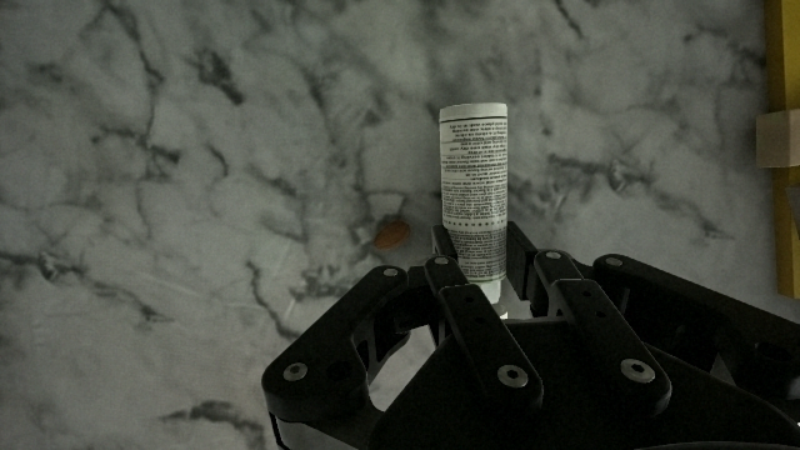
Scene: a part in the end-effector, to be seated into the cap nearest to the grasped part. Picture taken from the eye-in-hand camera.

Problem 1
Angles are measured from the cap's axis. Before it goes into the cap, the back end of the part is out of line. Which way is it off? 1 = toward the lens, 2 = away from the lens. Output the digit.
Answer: 1
